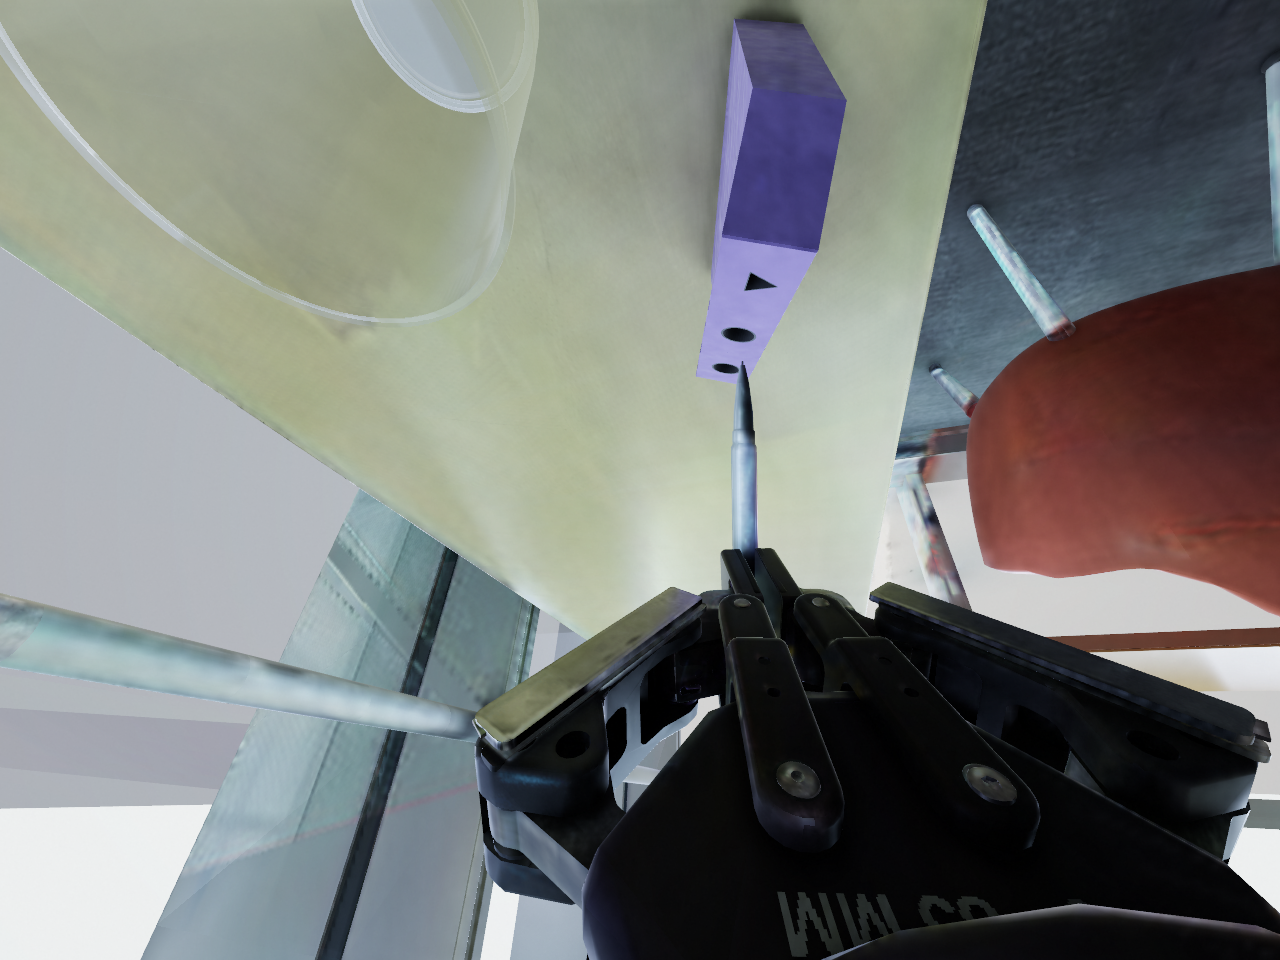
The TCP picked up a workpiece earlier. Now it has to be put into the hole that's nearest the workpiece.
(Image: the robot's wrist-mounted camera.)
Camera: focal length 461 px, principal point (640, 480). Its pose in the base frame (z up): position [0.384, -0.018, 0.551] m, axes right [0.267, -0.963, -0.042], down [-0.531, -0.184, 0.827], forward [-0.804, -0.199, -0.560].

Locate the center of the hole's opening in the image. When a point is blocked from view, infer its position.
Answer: (738, 335)
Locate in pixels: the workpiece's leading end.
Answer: (742, 361)
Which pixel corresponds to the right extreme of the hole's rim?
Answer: (754, 337)
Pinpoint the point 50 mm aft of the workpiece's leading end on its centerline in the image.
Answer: (744, 501)
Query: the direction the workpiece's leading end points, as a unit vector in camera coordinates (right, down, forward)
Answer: [-0.01, -1.00, 0.00]
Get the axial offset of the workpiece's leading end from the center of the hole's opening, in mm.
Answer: 10.5 mm
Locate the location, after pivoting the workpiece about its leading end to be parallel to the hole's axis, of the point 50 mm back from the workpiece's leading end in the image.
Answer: (714, 498)
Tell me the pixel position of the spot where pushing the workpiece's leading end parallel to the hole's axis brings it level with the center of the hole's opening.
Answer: (747, 333)
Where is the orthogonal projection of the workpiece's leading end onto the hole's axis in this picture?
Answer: (732, 362)
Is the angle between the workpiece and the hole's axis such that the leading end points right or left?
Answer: left
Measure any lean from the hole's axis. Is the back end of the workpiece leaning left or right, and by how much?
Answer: Right, 12°
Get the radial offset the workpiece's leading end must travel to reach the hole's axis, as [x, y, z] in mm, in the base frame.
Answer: [-2.9, 2.2, -1.8]
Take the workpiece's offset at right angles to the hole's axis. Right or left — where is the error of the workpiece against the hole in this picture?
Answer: Right
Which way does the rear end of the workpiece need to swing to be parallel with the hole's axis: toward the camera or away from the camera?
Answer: toward
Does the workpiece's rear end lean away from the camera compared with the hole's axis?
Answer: yes
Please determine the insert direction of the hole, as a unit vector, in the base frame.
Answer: [0.50, -0.04, -0.86]
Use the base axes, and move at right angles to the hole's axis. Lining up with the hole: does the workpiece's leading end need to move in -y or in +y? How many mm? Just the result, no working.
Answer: +y, 2.2 mm
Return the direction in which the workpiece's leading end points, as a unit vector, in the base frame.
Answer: [0.53, 0.20, -0.82]
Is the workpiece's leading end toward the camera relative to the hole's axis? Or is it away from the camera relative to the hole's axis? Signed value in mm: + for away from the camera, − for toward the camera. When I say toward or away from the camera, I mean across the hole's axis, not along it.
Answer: -2.5
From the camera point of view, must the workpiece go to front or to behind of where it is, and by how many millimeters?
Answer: To behind, 2.5 mm
